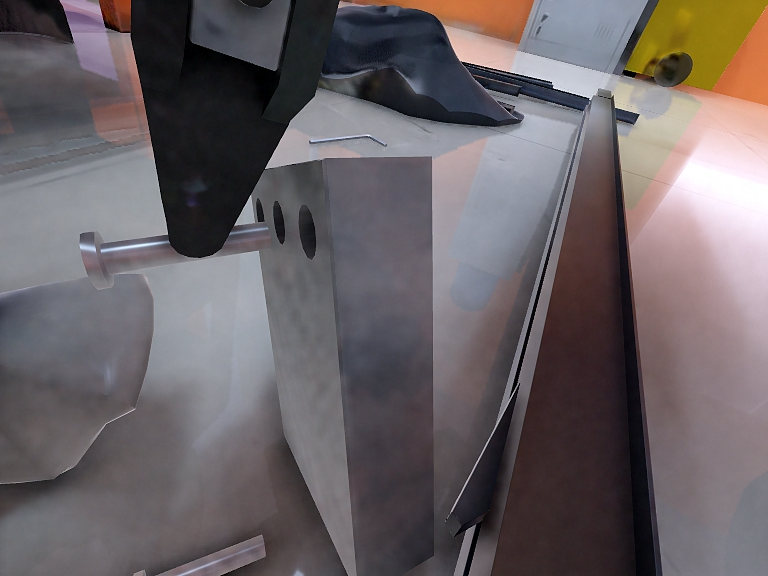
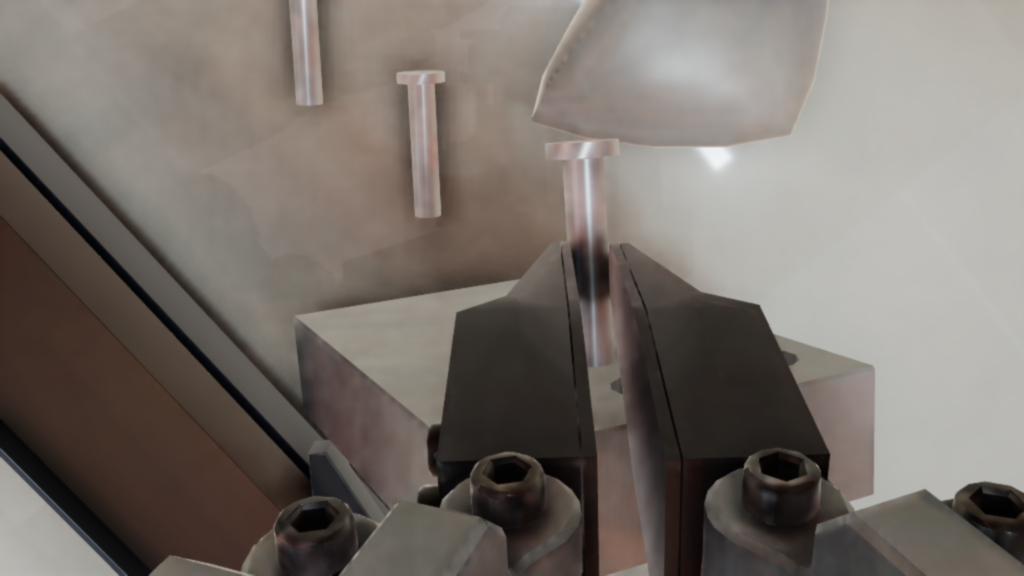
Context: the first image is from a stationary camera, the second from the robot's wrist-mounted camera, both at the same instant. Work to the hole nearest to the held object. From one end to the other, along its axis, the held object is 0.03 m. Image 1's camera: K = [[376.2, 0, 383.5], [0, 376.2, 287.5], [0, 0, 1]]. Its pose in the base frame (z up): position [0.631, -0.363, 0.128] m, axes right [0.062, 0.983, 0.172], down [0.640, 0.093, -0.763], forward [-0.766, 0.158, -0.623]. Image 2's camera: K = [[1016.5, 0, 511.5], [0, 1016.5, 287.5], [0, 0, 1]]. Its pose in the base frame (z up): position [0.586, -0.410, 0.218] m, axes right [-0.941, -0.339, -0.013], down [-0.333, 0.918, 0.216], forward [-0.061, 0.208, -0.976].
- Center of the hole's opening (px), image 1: (278, 222)
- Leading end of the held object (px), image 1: (267, 235)
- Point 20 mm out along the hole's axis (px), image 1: (179, 232)
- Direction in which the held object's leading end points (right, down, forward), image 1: [0.88, -0.21, 0.42]
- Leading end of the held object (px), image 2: (594, 362)
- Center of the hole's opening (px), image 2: (645, 384)
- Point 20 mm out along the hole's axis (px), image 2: (639, 243)
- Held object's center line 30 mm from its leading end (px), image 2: (581, 141)
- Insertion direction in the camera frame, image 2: [0.07, 0.97, 0.21]
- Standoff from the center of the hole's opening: 4 mm
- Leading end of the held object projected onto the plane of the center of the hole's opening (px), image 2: (596, 391)
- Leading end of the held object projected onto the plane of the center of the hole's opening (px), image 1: (287, 232)
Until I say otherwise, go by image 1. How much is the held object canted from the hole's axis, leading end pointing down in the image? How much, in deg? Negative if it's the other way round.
-2
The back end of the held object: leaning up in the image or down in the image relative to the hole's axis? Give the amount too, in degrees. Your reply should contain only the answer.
Down, 2°
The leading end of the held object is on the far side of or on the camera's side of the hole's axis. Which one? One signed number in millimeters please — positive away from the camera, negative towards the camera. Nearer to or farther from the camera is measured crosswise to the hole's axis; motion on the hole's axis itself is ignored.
-7
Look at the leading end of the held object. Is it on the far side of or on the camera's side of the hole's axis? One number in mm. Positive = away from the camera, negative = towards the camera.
-7
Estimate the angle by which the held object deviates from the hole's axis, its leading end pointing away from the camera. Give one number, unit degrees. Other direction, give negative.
-1
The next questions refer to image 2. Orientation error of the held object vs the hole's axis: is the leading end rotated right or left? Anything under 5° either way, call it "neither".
neither
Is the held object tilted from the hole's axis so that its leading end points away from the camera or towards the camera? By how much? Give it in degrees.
Towards, 3°
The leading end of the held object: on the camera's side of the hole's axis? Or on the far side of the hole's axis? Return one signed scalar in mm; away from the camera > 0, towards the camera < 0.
-2
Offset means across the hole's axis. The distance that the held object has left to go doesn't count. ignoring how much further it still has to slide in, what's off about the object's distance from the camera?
it's too close
